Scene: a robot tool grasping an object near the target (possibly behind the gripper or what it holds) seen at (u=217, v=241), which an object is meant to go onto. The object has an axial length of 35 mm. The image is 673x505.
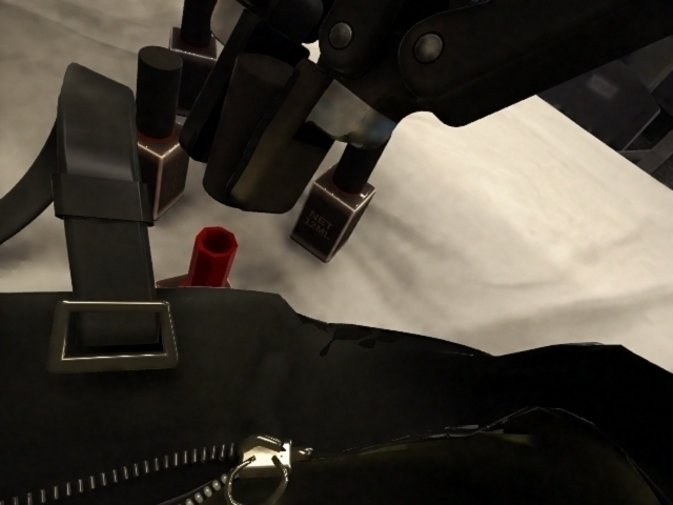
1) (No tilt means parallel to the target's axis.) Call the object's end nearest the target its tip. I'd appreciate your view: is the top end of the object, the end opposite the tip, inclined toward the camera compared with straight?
No

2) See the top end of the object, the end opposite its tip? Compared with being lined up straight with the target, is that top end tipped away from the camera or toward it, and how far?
Away from the camera, 10 degrees.

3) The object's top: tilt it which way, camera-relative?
Toward the camera.

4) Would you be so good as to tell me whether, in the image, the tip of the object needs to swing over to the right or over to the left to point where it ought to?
It needs to swing 2° over to the right.

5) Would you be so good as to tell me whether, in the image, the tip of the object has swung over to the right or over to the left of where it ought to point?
It has swung 2° over to the left.

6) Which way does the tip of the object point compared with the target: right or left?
Left

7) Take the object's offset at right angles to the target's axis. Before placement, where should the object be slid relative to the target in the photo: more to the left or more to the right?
It should be slid more to the left.

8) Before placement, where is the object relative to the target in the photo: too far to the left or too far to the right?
It's too far to the right.

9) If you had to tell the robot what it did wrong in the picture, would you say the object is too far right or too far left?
I'd say it's too far right.
